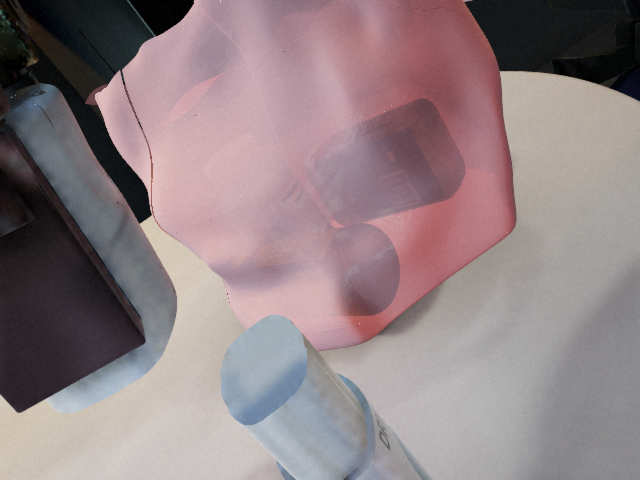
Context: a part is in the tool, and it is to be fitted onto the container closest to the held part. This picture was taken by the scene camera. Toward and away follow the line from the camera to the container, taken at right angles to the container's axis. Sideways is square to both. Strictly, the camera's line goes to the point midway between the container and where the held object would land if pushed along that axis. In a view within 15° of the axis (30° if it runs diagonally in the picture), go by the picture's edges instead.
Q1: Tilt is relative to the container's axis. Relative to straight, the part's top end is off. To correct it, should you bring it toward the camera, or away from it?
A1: away

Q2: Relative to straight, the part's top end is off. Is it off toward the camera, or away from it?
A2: toward

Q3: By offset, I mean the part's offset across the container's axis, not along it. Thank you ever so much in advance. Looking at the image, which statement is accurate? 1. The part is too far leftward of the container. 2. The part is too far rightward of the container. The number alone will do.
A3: 1

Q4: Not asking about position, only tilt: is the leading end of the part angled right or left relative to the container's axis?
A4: left

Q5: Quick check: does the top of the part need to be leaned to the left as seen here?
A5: Yes.

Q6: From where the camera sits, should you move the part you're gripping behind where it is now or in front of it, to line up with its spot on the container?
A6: Behind
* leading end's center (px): (109, 326)
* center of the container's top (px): (260, 363)
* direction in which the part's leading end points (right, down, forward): [0.35, 0.81, 0.47]
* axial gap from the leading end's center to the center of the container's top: 35.6 mm
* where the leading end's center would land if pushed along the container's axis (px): (221, 434)
